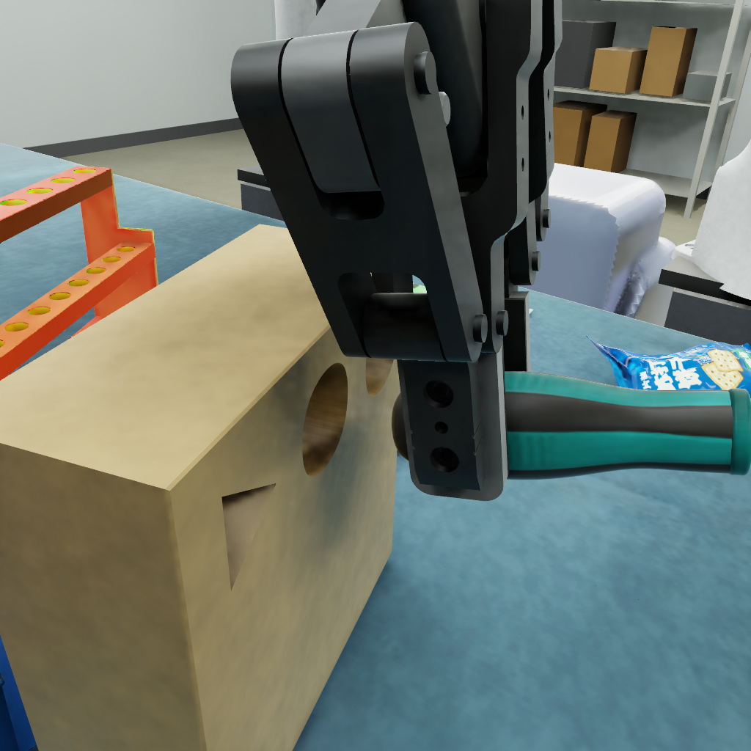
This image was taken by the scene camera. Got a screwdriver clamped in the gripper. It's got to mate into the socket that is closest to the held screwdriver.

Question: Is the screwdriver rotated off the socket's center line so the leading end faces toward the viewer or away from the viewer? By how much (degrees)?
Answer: Away, 5°
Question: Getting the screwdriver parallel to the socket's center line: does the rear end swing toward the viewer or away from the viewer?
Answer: Away
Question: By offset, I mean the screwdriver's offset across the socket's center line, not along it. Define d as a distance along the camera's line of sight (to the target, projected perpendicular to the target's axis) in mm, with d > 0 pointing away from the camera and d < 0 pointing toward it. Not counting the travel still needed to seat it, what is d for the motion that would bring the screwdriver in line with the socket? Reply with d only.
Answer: -4.2
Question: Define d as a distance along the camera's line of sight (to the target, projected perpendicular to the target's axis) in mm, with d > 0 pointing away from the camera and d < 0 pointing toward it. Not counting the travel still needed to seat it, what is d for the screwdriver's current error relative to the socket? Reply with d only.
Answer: 4.2
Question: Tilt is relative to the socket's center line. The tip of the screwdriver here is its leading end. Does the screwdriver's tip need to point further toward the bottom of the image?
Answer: No
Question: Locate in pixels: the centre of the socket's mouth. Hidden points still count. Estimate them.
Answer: (326, 419)
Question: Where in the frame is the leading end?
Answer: (398, 421)
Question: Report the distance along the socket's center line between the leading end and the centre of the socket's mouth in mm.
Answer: 17.9 mm
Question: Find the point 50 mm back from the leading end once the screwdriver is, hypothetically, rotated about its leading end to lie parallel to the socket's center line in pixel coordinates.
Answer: (597, 466)
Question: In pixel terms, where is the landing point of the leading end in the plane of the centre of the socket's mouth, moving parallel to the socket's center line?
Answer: (334, 407)
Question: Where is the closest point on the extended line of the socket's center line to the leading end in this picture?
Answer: (391, 434)
